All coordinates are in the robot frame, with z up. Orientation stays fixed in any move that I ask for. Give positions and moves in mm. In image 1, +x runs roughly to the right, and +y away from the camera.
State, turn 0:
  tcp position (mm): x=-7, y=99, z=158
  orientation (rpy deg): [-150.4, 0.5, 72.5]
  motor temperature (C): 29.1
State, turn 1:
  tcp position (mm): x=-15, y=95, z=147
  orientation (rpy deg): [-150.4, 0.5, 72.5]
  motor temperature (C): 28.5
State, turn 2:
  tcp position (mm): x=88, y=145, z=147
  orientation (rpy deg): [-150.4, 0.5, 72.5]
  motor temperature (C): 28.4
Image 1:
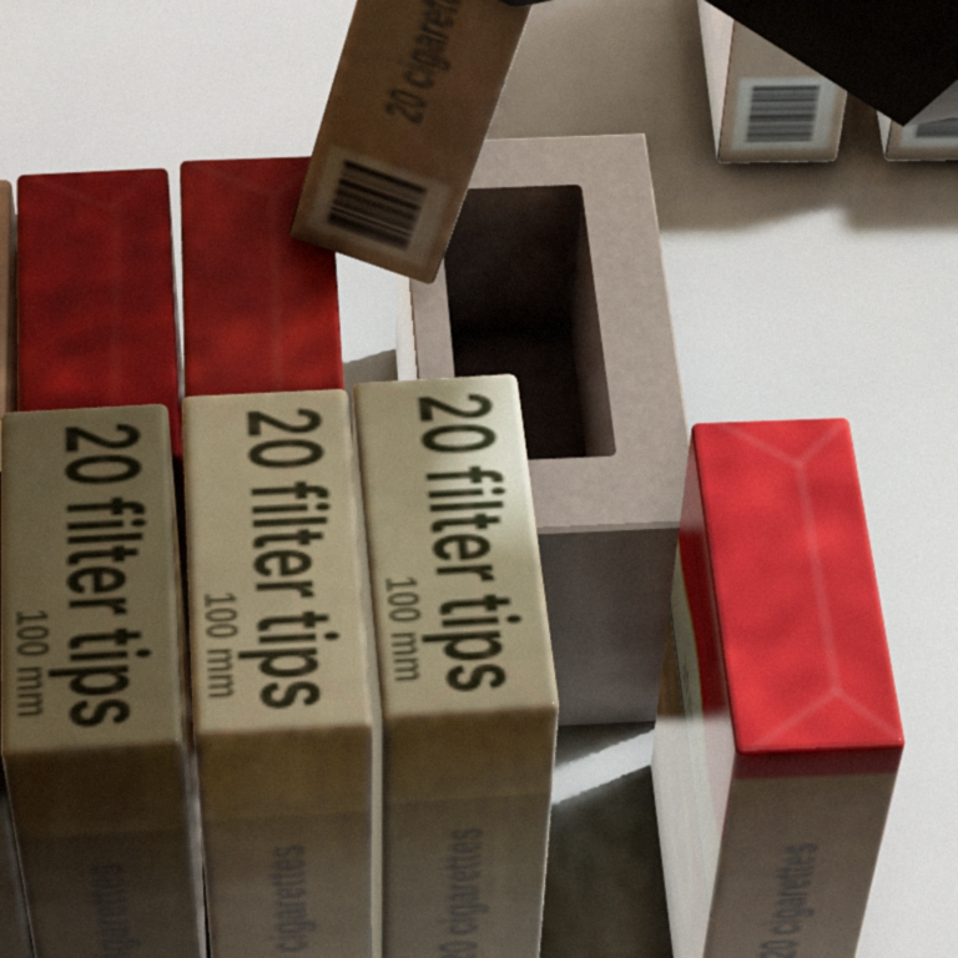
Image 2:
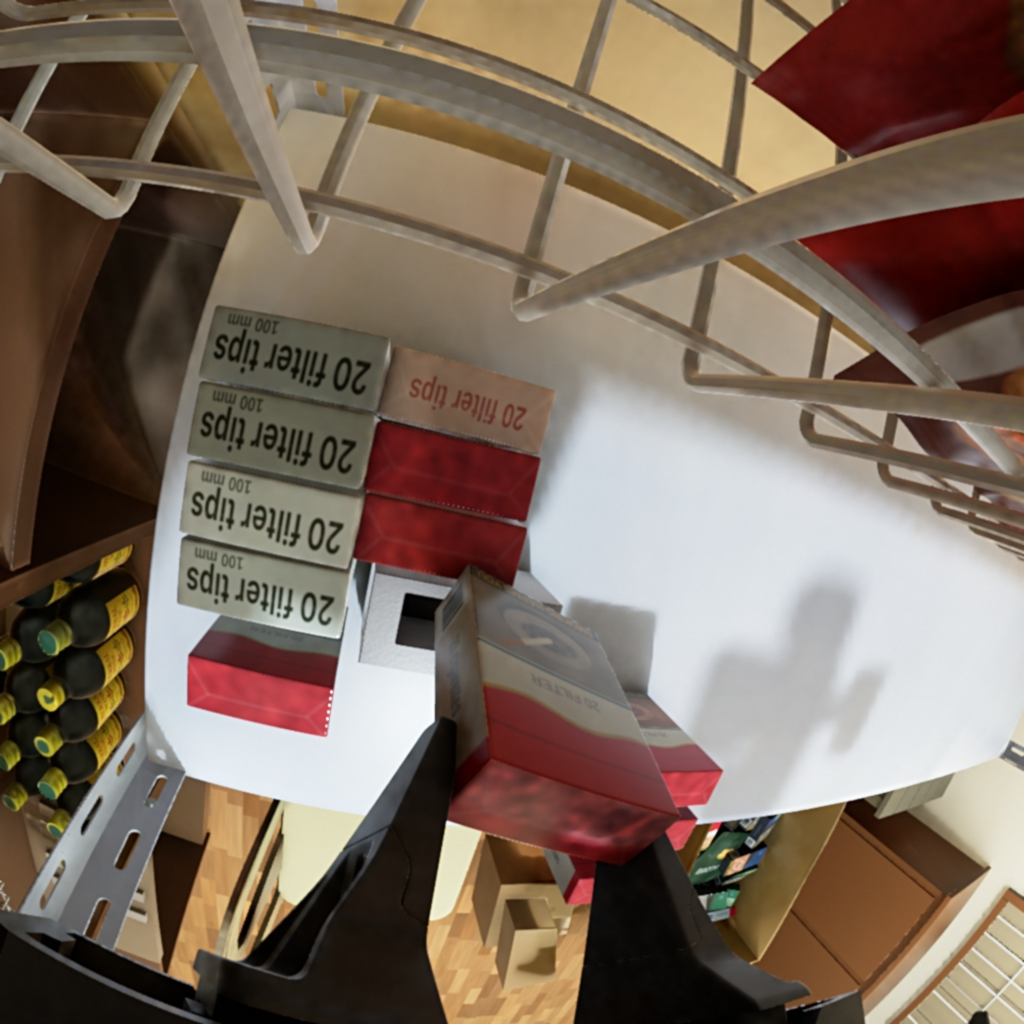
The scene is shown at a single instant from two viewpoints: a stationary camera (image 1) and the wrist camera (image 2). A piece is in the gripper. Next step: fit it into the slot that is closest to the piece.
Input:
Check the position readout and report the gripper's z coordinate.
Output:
147 mm
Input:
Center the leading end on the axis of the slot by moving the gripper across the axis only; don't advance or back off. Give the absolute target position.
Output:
x=106, y=135, z=147
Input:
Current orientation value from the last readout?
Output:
[-150.4, 0.5, 72.5]
